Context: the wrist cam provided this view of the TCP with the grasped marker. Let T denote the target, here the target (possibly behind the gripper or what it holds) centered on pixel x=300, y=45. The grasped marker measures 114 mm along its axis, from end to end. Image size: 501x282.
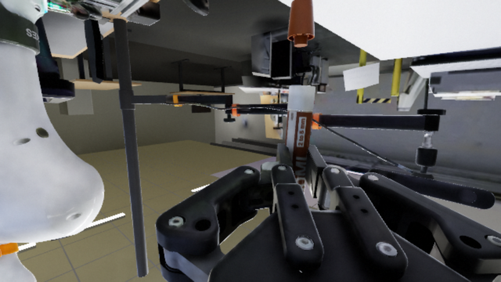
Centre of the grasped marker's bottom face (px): (302, 86)
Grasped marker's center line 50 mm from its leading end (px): (295, 156)
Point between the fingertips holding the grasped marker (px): (294, 156)
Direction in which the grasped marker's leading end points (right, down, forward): [0.05, -0.98, -0.19]
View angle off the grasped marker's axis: 87 degrees
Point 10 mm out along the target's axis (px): (300, 60)
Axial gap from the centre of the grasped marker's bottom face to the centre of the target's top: 28.5 mm
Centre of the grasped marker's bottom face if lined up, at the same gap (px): (299, 86)
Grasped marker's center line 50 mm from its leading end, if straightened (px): (300, 156)
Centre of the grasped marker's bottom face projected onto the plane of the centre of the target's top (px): (303, 42)
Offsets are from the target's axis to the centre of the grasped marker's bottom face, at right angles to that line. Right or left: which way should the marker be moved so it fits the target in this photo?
left
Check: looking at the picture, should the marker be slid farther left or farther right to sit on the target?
Farther left
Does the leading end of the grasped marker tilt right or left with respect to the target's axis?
Right
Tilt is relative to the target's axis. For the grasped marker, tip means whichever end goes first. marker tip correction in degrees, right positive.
-4
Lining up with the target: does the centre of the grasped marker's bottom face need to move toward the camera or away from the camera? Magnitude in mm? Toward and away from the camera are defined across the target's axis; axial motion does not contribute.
Unclear from this view: probably between 1.0 mm toward and 12.0 mm away. A closer look or another angle would help.
